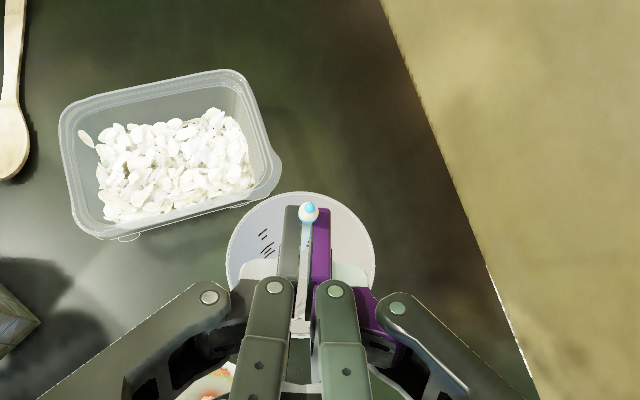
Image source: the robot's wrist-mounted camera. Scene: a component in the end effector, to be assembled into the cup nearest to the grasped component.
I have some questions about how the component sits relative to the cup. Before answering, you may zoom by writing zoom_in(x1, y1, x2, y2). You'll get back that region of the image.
zoom_in(130, 90, 440, 400)
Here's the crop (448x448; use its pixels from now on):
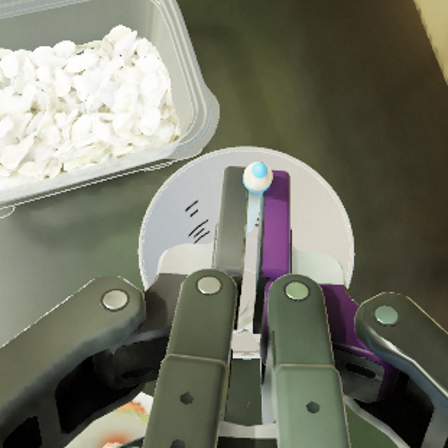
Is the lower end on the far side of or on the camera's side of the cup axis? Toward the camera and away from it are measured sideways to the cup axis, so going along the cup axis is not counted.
far side
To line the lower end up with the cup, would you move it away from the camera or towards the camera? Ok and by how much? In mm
towards, 10 mm
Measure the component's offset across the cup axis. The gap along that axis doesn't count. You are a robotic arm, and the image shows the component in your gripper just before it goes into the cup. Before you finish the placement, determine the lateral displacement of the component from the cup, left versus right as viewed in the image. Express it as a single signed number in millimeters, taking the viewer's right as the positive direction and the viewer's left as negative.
-2 mm
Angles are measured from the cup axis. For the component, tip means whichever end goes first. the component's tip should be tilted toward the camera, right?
yes
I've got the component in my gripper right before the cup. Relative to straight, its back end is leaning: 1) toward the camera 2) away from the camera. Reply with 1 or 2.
1
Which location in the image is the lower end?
(246, 225)
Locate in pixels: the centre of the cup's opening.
(247, 246)
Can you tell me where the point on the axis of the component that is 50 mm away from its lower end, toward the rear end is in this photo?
(248, 216)
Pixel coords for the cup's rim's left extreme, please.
(143, 233)
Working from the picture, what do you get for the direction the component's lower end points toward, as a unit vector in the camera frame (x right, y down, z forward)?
[-0.06, 0.16, 0.98]
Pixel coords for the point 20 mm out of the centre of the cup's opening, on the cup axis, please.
(249, 235)
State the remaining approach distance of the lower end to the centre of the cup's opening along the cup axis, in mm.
Hard to tell when looking along the axis: roughly 0 to 6 mm. A side view would settle it.
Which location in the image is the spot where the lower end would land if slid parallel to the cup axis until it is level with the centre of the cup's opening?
(246, 225)
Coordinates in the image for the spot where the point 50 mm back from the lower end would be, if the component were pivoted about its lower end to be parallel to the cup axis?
(250, 191)
